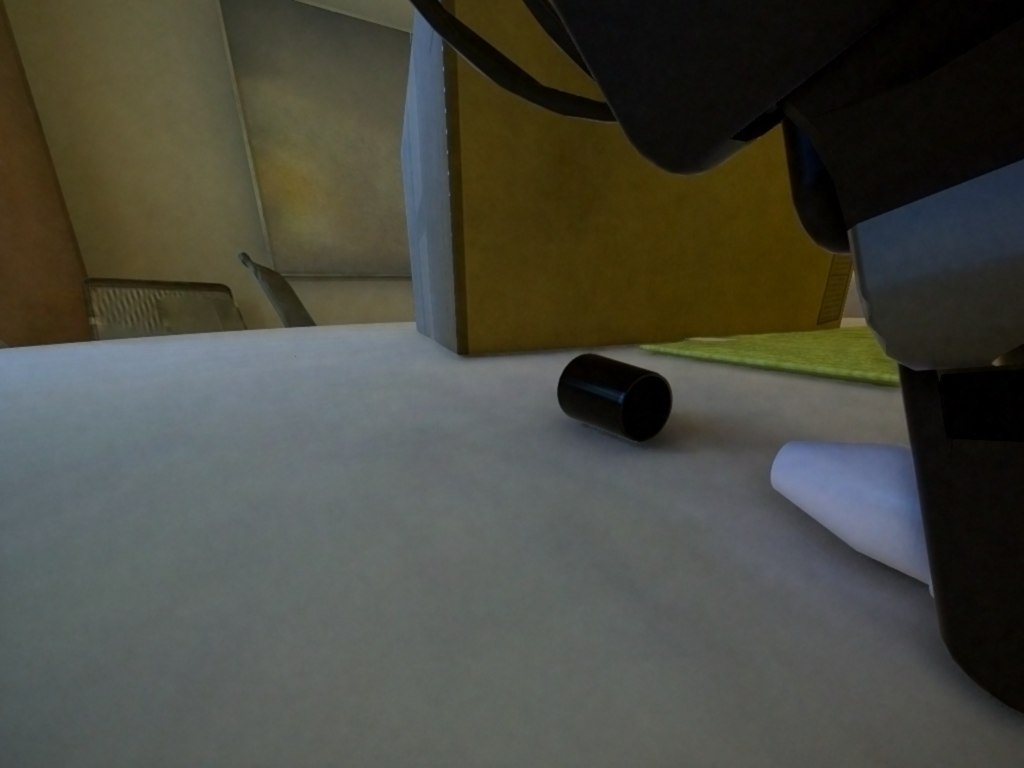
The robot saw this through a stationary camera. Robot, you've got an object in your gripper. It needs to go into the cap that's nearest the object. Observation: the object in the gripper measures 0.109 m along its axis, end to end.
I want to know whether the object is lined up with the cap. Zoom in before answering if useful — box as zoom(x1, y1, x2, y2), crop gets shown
zoom(600, 220, 980, 600)
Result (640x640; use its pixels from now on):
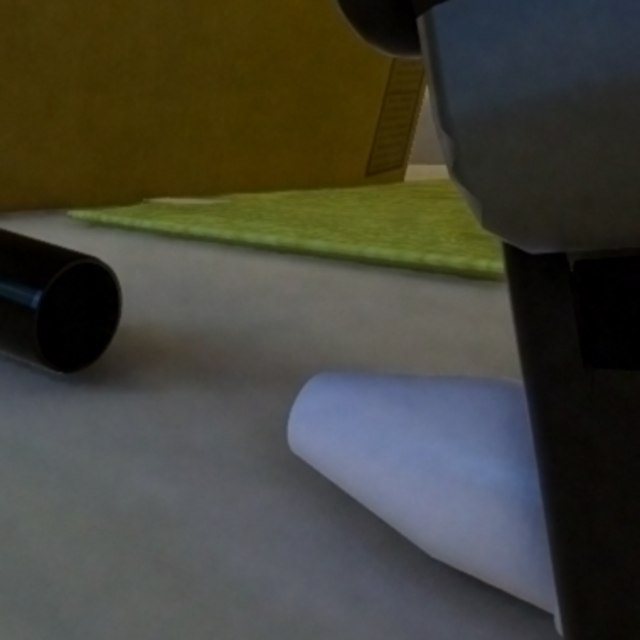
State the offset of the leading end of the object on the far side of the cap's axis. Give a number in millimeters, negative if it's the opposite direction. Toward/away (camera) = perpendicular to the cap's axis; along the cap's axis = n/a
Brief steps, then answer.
Leading end at (313, 413), cap at (79, 316)
Gap along the axis ≈ 26.7 mm
Pushed straight in, it lands at (82, 329)
Its miss has a component of 7.0 px away from the camera
Scale that way ≈ 5.16 px/mm
Offset = 7.0 / 5.16 = 1.4 mm
Answer: 1.4
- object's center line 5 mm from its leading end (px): (385, 438)
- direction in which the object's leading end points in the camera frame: [-0.41, -0.18, 0.89]
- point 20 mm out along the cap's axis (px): (235, 369)
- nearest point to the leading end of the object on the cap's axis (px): (313, 396)
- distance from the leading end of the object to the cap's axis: 2.0 mm
